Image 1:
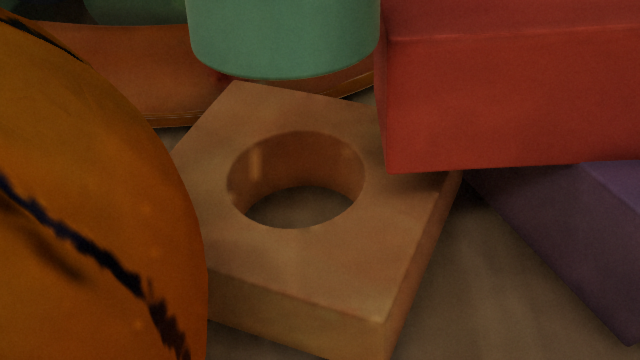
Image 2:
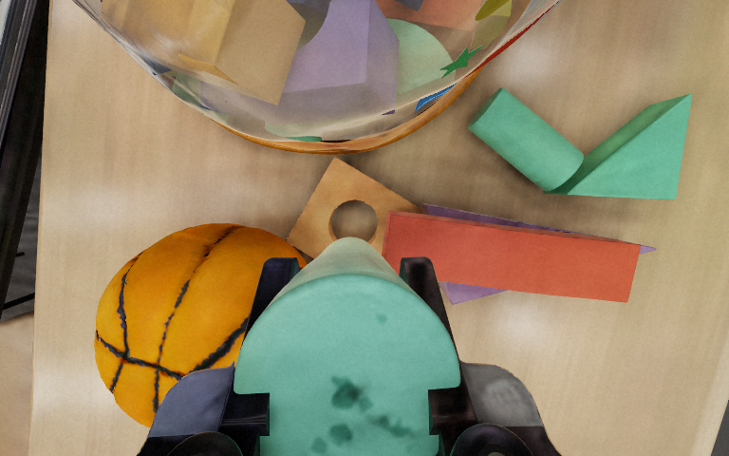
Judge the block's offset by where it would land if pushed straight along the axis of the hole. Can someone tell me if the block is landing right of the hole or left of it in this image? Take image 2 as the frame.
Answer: It's landing left of it.
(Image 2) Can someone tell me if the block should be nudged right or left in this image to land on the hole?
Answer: It should be nudged right.
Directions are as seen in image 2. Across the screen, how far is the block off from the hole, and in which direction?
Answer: 1 mm to the left
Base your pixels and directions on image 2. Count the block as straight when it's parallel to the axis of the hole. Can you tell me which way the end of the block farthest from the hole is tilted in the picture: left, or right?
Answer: Right
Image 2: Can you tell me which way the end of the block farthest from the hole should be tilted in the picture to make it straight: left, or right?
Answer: Left
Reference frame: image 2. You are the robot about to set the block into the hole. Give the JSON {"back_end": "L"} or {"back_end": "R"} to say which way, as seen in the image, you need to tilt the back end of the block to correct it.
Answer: {"back_end": "L"}
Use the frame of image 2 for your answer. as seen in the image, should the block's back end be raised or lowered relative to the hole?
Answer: it should be lowered.
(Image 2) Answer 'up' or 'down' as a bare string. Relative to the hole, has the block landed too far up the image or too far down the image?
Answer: down
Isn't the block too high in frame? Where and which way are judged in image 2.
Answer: No
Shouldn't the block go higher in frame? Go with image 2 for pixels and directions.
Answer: Yes
